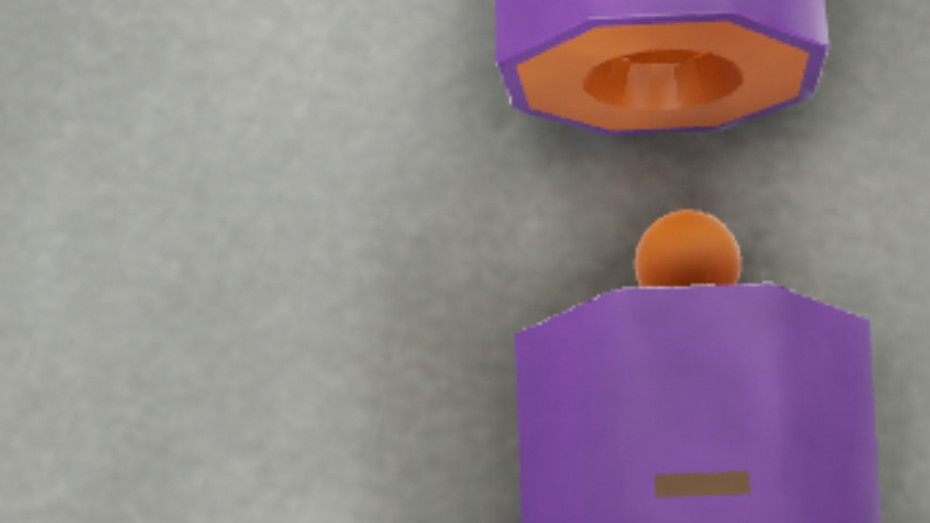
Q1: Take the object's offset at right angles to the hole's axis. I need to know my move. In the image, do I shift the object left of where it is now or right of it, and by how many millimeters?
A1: Left of it, 1.6 mm
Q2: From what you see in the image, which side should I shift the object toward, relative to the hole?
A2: The left
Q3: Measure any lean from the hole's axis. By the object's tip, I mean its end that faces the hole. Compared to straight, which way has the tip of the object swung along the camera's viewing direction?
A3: Away from the camera
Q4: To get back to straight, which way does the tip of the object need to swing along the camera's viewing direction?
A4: Toward the camera
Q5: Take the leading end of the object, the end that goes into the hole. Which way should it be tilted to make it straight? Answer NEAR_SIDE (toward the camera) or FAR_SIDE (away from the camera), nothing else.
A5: NEAR_SIDE
